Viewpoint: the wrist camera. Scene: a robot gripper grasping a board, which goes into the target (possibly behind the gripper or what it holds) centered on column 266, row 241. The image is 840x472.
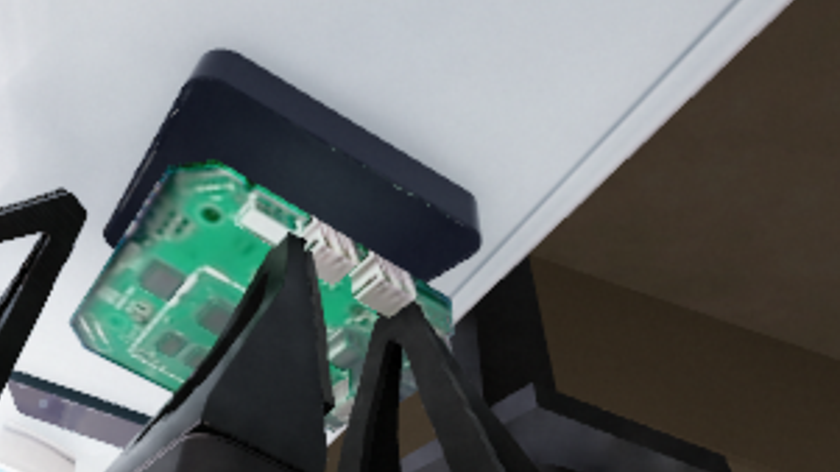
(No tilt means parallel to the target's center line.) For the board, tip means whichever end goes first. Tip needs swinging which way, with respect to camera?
Toward the camera.
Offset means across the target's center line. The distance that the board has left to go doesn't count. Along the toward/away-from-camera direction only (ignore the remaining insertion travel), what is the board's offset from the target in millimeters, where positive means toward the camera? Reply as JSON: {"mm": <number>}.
{"mm": -7.4}
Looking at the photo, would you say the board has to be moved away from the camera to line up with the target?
No
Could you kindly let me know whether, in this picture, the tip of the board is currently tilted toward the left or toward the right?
The tip is tilted toward the left.
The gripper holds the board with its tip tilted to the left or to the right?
The tip is tilted to the left.
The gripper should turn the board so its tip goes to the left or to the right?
So the tip goes to the right.
